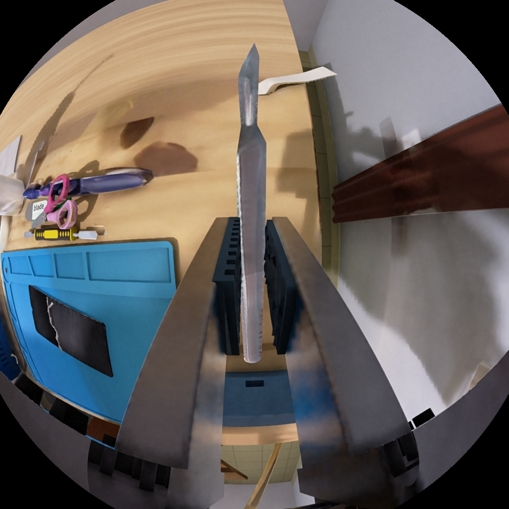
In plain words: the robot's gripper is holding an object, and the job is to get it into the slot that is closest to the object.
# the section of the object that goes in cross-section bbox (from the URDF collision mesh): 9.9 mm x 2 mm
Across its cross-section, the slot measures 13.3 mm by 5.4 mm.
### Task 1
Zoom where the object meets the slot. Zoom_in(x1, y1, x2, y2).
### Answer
zoom_in(190, 320, 290, 420)
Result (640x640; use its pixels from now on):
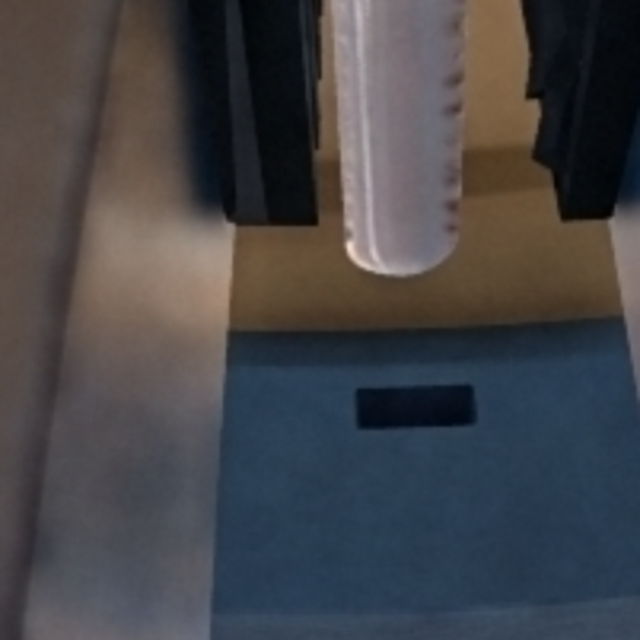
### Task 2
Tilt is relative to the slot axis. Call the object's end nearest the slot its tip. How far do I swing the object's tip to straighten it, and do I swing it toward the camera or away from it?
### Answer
3°, away from the camera
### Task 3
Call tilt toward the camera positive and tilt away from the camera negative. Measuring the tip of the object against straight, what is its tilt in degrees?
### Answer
+3°
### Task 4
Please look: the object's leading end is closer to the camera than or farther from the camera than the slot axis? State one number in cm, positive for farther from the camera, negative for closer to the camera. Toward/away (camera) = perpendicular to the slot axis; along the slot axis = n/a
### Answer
-0.17
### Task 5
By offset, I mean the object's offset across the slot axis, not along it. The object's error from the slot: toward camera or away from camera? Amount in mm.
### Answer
Toward camera, 1.7 mm.
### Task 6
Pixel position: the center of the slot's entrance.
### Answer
[415, 406]
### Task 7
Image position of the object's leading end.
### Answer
[398, 268]
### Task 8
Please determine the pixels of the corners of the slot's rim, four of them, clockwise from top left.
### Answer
[353, 388], [474, 383], [477, 424], [354, 429]
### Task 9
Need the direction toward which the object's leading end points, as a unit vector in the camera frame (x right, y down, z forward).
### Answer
[0.00, 0.92, 0.39]
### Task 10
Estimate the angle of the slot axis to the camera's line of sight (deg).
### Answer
27°
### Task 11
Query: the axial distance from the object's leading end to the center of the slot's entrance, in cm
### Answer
3.20 cm
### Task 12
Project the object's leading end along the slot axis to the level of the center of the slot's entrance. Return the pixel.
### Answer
[401, 420]
